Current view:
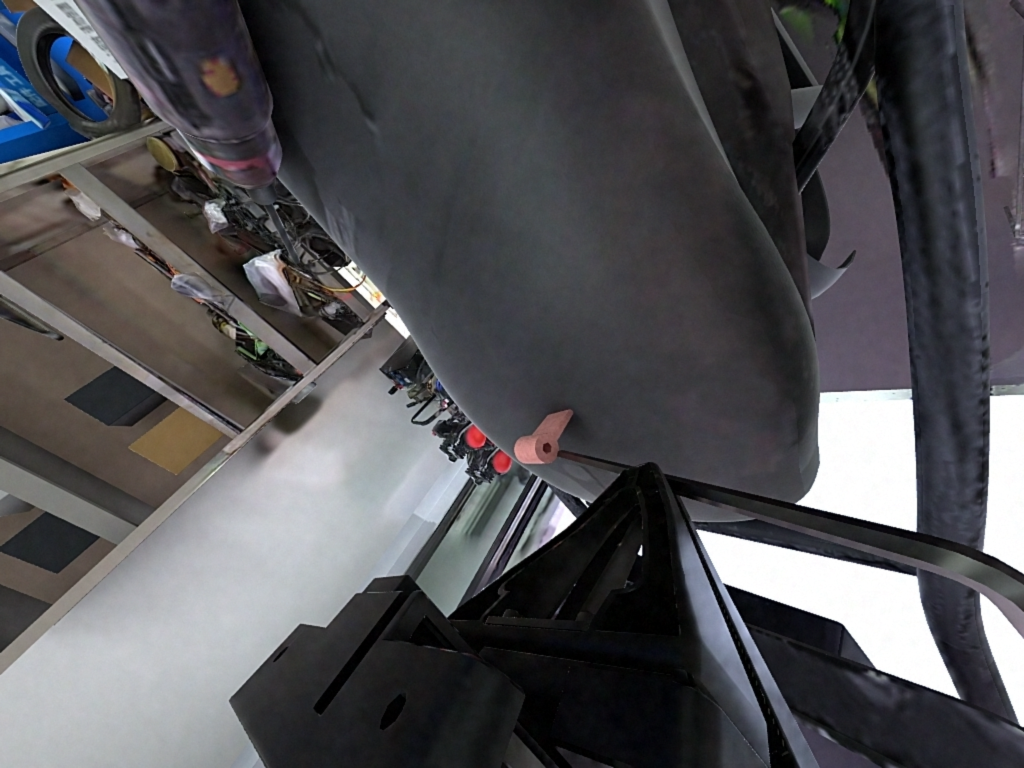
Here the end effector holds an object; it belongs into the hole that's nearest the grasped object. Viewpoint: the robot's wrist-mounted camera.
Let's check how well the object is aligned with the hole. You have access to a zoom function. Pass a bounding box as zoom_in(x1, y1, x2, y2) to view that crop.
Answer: zoom_in(510, 400, 610, 500)
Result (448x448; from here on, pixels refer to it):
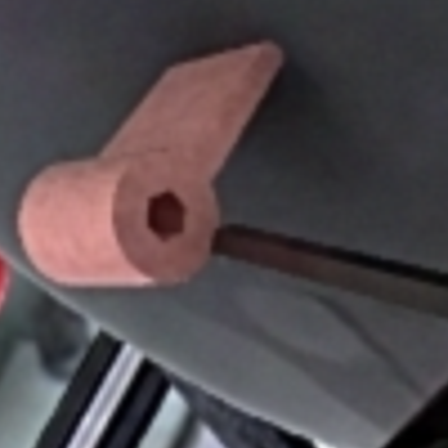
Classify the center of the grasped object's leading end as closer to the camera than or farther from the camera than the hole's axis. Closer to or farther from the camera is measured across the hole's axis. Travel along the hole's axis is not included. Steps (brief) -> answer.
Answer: Leading end at [228, 244], hole at [166, 215]
Gap along the axis ≈ 1.7 mm
Pushed straight in, it lands at [220, 245]
Its miss has a component of 51.6 px farther from the camera
Scale that way ≈ 6.36 px/mm
Offset = 51.6 / 6.36 = 8.1 mm
Answer: Farther
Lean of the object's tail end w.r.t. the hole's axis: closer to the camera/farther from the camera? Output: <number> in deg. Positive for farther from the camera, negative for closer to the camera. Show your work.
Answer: Leading end at [228, 244]
30 mm back along its center line: [342, 275]
If it were straight, that would be at [393, 237]
The difference has a component of 48.6 px closer to the camera
At about 6.9 px/mm, that's 48.6 / 6.9 = 7.0 mm
Its tail end leans asin(7.0 / 30) = 13° that way, so its leading end points farther from the camera
Answer: -13
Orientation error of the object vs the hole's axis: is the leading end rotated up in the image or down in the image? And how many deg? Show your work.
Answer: Leading end at [228, 244]
30 mm back along its center line: [342, 275]
If it were straight, that would be at [393, 237]
The difference has a component of 34.4 px down in the image
At about 9.36 px/mm, that's 34.4 / 9.36 = 3.7 mm
Its tail end leans asin(3.7 / 30) = 7° that way, so its leading end points up in the image
Answer: Up, 7°
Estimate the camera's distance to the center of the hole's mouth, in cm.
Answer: 19.4 cm
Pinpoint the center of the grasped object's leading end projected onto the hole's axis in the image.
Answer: [174, 215]
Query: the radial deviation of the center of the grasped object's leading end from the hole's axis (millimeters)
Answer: 9.1 mm
